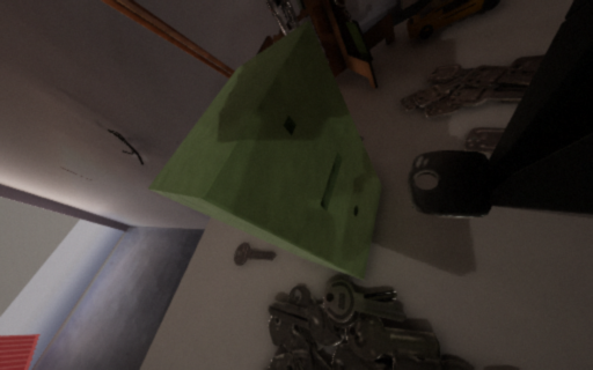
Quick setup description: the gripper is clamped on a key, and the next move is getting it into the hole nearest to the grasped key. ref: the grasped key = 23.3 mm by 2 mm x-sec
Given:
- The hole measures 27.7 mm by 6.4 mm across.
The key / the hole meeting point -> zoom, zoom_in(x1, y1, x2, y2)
zoom_in(260, 60, 510, 310)
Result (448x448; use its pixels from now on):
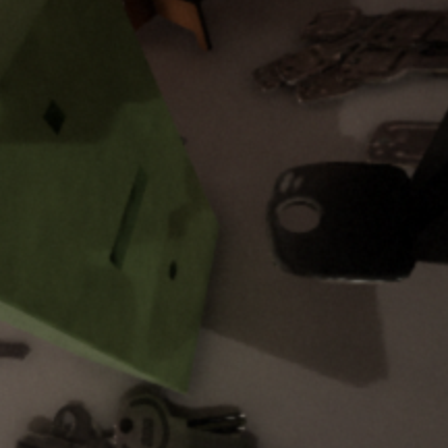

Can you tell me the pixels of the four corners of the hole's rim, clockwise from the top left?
[139, 163], [148, 177], [120, 271], [108, 260]

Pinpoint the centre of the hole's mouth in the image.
[130, 215]

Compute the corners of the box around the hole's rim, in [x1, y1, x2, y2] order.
[108, 163, 148, 271]

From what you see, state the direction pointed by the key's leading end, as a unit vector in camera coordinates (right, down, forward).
[-0.83, -0.05, 0.56]

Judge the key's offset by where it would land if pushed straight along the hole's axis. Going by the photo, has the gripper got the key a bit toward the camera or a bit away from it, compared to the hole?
A bit away from the camera, 3.2 mm.

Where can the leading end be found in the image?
[265, 216]

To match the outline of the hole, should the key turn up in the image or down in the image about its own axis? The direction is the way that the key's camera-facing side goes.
up

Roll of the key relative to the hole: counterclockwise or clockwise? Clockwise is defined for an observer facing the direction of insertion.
counterclockwise

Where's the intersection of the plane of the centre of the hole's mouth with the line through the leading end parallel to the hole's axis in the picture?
[136, 215]

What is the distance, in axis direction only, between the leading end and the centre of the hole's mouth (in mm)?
28.4 mm

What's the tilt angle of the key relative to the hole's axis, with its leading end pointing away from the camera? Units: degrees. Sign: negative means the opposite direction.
-5

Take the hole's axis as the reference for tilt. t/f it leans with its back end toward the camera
false

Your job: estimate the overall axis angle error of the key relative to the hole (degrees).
6°
